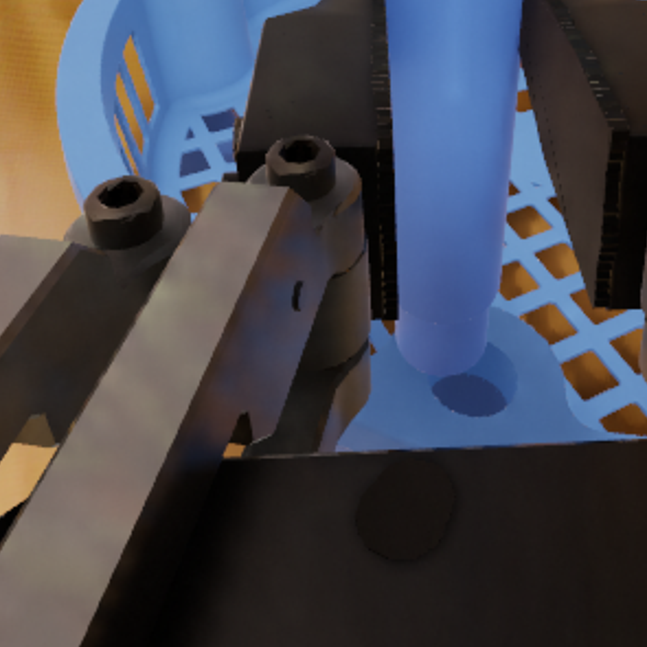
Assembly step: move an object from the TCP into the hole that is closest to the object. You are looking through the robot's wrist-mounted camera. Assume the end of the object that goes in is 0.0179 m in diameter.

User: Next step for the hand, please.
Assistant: Swing the object's top 2.8 degrees right and 5.8 degrees away from the camera, pivoting on its bottom. Move the object 7 mm right and 3 mm away from the camera. Then guide it straight in.
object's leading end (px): x=441, y=337
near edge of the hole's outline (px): x=467, y=415
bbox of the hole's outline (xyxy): [427, 338, 516, 416]
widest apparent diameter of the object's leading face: 91 px
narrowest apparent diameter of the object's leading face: 80 px
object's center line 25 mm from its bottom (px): x=443, y=257
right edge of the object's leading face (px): x=486, y=344
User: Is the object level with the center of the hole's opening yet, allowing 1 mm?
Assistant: no
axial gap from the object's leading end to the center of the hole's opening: 15 mm
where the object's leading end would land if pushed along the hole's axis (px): x=435, y=383
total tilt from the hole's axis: 6.4 degrees
